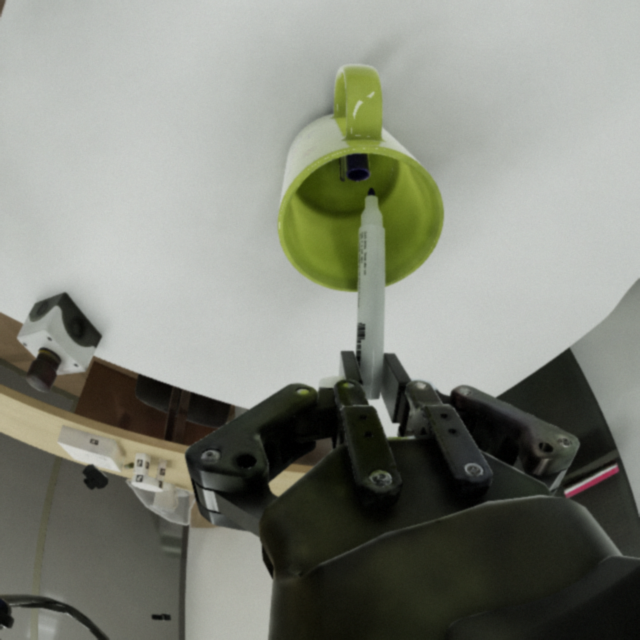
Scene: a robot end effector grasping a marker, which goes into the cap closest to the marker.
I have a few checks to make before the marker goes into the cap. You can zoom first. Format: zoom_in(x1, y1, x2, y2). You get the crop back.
zoom_in(310, 140, 410, 240)
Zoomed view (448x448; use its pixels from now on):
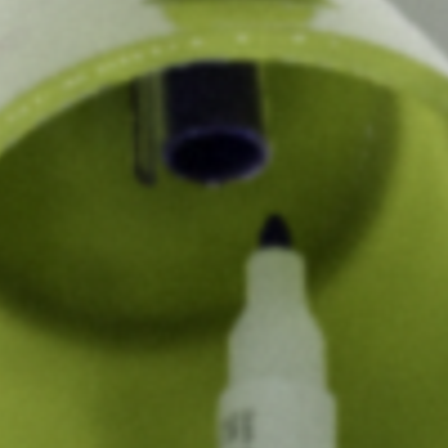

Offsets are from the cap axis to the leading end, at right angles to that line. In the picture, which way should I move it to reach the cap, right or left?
left

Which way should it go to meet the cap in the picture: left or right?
Left
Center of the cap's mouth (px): [216, 158]
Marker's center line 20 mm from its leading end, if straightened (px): [286, 345]

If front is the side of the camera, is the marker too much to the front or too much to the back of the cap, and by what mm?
Too much to the front, 1.9 mm.
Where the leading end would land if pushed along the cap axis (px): [268, 147]
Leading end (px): [274, 214]
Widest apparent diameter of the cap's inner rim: 95 px
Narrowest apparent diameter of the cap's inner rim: 50 px
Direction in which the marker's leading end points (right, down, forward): [0.05, -0.99, 0.14]

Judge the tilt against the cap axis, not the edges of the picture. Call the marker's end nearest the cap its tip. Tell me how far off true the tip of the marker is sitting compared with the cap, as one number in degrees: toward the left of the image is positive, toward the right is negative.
-4°

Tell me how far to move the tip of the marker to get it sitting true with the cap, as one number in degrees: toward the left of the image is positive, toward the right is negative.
4°
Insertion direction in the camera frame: [-0.02, -0.99, 0.13]
